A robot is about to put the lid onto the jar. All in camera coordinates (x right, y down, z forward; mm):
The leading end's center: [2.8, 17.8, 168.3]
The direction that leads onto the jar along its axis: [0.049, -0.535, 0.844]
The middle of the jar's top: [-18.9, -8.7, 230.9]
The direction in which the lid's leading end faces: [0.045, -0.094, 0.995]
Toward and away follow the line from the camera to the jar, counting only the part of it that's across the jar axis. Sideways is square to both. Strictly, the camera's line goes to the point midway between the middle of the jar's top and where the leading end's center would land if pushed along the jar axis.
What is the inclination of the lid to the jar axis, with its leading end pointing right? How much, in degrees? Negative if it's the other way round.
3.8
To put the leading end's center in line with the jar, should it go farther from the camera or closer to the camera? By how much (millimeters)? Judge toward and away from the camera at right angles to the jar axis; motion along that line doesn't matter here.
14.6 mm farther
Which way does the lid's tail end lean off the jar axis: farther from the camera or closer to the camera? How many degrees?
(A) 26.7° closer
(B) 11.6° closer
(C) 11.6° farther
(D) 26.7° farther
A
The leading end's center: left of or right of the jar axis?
right
